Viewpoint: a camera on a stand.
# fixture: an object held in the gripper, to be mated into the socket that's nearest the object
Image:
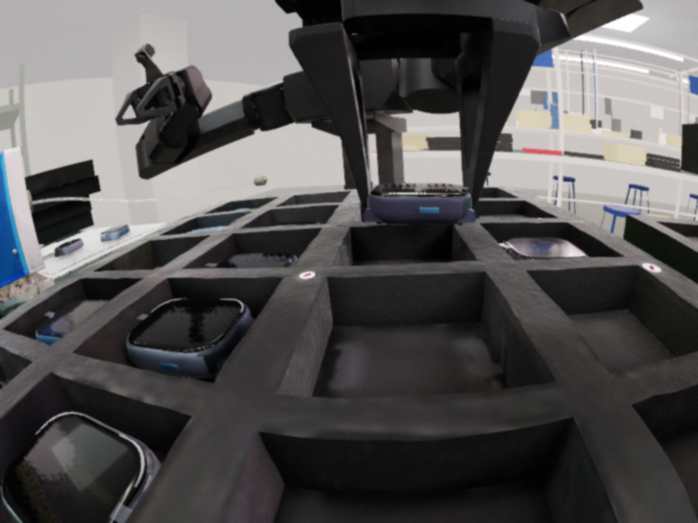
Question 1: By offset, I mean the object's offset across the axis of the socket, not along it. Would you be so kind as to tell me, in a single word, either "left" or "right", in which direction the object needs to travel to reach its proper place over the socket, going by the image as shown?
left
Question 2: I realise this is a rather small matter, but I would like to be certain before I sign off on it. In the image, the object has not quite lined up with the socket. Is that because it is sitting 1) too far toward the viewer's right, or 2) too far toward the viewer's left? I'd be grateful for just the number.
1
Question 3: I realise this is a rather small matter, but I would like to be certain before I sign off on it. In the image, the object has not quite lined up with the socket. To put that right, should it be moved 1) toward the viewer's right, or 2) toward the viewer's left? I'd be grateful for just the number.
2
